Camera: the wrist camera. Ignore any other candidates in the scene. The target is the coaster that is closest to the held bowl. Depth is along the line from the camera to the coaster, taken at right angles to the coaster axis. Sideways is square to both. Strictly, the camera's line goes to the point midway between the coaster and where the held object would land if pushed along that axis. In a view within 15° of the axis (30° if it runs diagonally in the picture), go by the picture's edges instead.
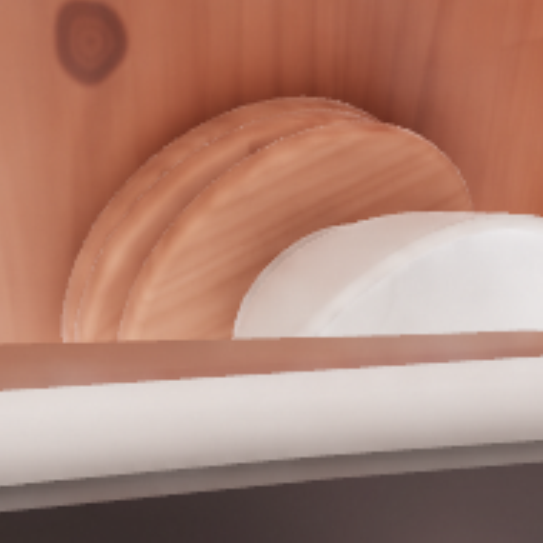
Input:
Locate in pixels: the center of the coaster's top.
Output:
(318, 314)

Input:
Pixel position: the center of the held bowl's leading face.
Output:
(317, 306)

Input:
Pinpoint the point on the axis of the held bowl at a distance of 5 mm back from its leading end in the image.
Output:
(331, 319)

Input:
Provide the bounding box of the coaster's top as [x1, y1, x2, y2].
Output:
[127, 133, 477, 477]

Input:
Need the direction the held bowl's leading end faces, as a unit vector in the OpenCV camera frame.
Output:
[-0.60, -0.49, 0.64]

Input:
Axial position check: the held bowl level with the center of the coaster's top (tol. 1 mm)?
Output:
no

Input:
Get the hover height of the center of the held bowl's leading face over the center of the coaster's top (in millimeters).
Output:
4

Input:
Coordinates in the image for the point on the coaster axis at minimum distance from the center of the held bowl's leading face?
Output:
(329, 325)

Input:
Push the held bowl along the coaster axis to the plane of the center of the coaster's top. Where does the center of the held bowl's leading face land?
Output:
(307, 294)

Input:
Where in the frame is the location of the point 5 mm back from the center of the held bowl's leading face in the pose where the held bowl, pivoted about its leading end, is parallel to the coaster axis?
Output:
(330, 319)

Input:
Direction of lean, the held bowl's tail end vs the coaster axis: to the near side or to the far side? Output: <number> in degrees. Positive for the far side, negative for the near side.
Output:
+1.0

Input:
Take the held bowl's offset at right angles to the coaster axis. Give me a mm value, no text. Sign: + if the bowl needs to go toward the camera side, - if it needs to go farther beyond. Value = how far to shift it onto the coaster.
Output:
-7

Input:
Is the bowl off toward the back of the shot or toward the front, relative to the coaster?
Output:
Toward the front

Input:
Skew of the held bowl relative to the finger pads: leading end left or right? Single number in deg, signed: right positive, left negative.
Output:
-27.0

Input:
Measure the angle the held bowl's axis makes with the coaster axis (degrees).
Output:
1.0

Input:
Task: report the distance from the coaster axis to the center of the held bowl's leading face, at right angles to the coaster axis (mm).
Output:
7
